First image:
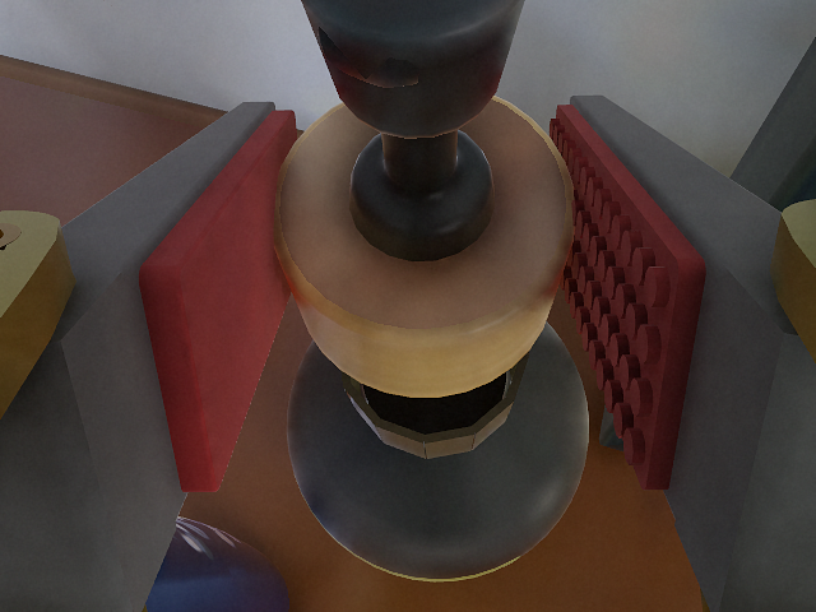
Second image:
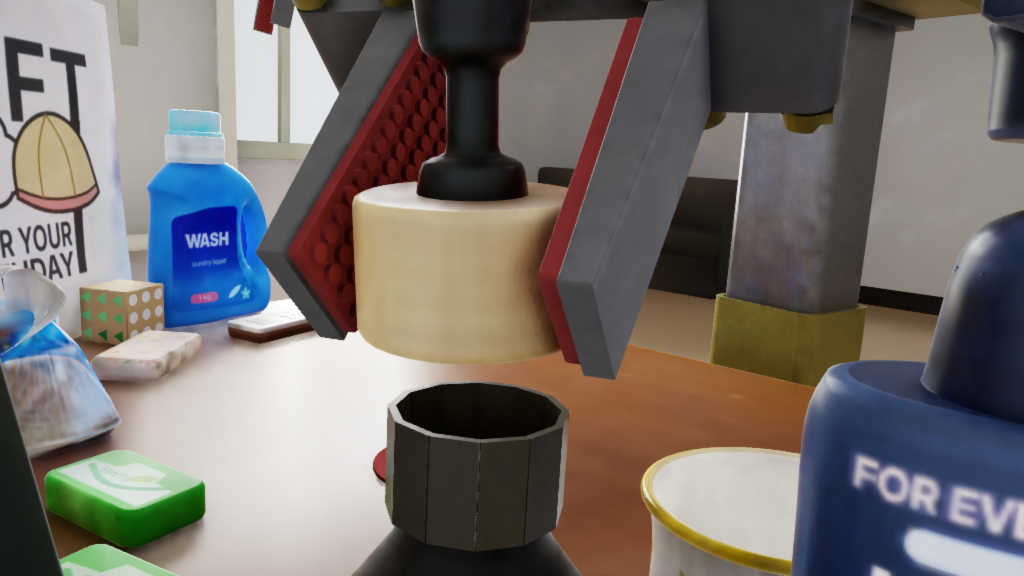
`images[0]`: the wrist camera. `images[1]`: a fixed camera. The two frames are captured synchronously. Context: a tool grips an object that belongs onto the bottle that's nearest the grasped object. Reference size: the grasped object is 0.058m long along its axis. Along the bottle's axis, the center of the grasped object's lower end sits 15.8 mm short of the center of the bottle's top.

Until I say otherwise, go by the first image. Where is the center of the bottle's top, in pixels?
[431, 346]

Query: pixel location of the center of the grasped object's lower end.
[424, 279]

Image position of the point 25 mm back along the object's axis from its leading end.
[421, 183]

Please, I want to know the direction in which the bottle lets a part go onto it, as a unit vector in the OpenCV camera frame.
[0.05, 0.33, 0.94]

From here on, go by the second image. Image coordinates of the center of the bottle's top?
[479, 408]

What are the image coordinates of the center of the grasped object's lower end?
[473, 327]

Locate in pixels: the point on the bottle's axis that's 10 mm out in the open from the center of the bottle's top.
[482, 352]

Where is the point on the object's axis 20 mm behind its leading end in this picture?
[472, 206]

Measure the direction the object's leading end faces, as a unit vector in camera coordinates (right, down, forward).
[-0.01, 0.97, 0.26]

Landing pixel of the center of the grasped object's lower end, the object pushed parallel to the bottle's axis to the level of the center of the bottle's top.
[468, 418]

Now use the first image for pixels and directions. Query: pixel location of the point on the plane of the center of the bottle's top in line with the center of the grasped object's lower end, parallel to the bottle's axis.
[427, 313]

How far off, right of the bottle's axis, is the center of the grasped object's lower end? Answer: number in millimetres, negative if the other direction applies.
0

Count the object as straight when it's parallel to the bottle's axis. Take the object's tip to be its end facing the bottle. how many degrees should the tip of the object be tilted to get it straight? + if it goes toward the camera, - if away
-5°

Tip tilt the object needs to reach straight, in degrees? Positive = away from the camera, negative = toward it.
+5°

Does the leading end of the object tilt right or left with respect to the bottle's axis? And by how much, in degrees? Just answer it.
1° left

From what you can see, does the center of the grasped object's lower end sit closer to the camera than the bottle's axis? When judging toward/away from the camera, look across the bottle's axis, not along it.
no

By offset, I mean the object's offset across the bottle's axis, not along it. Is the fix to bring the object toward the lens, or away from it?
Toward the lens, 6 mm.

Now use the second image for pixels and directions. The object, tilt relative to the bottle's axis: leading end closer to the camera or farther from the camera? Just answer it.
farther
